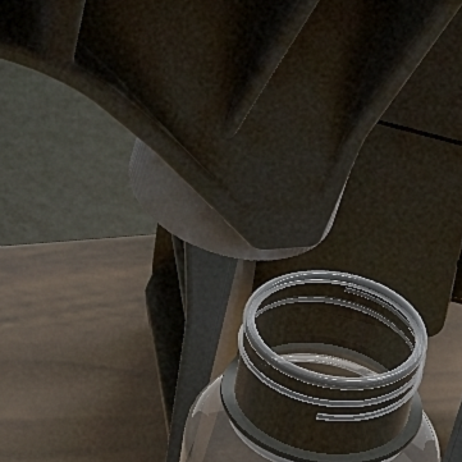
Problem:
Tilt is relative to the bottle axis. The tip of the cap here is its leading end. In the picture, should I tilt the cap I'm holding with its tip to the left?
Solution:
No
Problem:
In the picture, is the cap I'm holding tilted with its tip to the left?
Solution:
Yes
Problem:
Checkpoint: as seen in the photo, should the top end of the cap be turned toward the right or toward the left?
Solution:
left
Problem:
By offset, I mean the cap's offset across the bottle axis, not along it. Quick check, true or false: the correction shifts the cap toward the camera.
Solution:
True
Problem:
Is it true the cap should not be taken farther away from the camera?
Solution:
Yes
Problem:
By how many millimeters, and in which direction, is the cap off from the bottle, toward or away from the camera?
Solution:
12 mm away from the camera
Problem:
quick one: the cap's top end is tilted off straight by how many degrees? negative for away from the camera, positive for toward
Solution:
+3°
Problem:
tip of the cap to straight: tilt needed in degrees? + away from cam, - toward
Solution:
-3°
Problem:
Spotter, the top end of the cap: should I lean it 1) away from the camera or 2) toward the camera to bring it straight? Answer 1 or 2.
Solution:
1
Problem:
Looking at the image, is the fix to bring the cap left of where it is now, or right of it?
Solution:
The fix is to bring it right.
